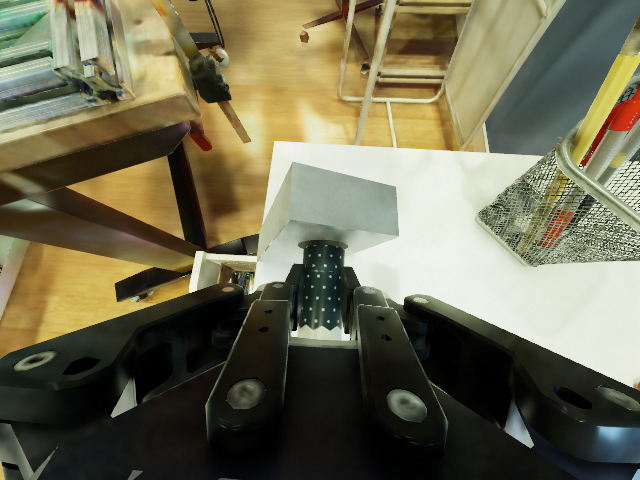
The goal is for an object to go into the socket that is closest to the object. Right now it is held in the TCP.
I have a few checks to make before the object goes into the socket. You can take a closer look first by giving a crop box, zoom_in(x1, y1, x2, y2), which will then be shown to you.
zoom_in(240, 220, 380, 360)
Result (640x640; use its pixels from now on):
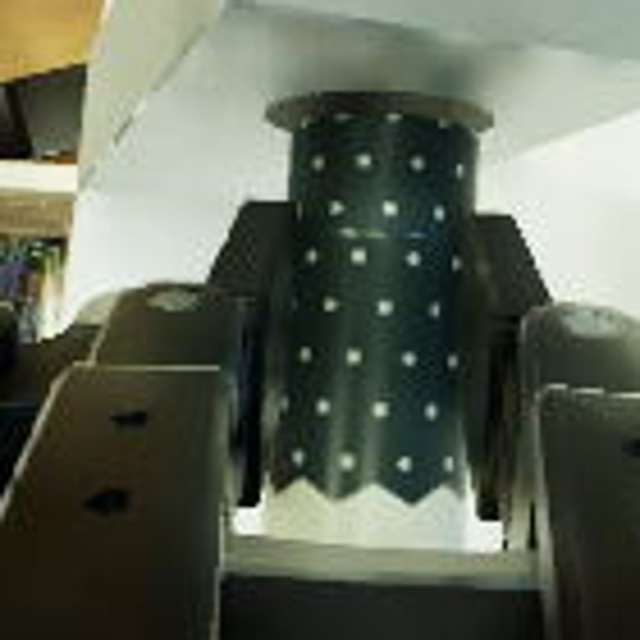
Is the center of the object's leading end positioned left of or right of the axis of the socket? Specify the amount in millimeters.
Right, 1 mm
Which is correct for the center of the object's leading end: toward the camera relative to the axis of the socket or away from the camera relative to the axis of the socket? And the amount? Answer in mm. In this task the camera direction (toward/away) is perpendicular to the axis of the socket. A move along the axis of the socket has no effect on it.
Hard to tell from this view: somewhere between 7 mm toward and 5 mm away. I'd look again from closer, or from another side.
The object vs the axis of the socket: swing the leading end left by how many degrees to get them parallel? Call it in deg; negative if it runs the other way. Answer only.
0.8
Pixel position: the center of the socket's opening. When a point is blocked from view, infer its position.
(379, 120)
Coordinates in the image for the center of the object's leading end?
(385, 133)
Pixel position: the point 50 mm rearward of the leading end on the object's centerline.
(370, 521)
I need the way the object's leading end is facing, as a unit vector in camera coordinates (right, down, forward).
[0.04, -0.97, 0.24]
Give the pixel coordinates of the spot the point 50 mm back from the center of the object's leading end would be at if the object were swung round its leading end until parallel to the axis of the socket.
(375, 522)
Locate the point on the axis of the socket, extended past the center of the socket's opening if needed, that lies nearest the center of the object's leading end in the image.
(378, 130)
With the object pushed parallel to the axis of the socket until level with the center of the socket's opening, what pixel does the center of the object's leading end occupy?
(385, 123)
